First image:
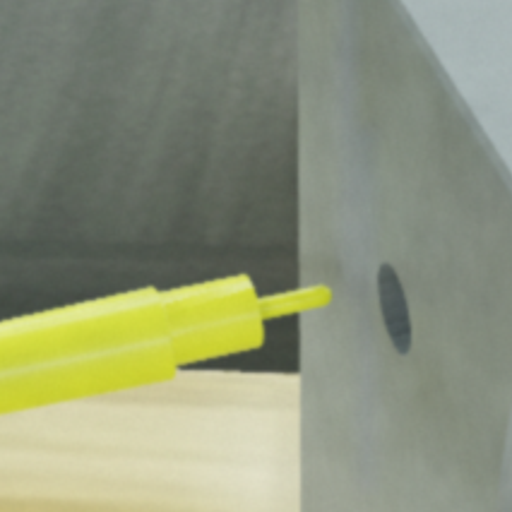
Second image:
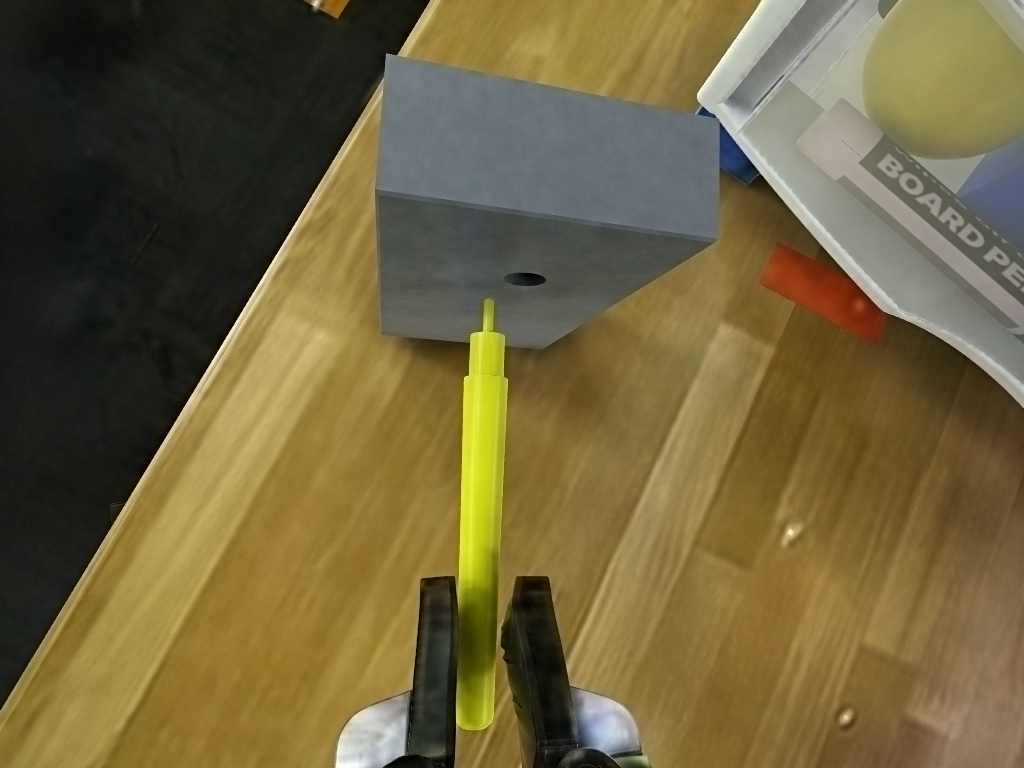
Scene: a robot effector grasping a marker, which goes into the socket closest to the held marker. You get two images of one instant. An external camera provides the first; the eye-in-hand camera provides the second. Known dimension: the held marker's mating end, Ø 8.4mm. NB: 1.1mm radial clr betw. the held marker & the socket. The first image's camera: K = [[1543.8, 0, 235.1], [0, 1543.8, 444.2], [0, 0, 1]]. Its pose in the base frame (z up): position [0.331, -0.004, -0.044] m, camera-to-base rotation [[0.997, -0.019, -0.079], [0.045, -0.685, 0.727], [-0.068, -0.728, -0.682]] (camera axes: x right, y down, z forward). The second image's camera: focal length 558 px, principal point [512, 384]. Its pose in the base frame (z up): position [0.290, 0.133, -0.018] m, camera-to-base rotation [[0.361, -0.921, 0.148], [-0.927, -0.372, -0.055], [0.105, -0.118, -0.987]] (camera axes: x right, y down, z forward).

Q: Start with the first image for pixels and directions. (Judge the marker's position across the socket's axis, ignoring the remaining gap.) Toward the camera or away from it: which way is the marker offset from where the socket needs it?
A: Away
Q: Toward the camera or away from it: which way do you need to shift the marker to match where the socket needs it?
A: Toward
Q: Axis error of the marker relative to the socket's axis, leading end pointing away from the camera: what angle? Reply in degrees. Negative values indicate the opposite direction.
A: +2
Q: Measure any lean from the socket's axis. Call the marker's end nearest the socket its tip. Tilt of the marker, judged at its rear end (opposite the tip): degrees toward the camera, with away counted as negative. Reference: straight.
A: 2°
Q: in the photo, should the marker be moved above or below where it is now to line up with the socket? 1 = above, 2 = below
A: 2
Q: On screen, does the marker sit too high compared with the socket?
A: Yes
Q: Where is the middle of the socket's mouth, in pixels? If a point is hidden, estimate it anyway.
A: [394, 308]
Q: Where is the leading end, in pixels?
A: [331, 293]
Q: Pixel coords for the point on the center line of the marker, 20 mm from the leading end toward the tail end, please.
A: [165, 329]
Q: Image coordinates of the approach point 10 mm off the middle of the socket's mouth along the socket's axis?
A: [308, 329]
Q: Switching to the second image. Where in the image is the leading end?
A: [489, 298]
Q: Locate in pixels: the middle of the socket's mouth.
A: [524, 279]
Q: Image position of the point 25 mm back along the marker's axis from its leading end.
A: [485, 397]
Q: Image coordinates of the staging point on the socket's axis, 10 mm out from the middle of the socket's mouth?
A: [522, 319]
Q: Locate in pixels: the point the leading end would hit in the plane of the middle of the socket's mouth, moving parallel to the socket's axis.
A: [490, 280]
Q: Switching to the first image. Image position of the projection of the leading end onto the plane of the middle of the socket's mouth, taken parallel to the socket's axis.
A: [369, 284]
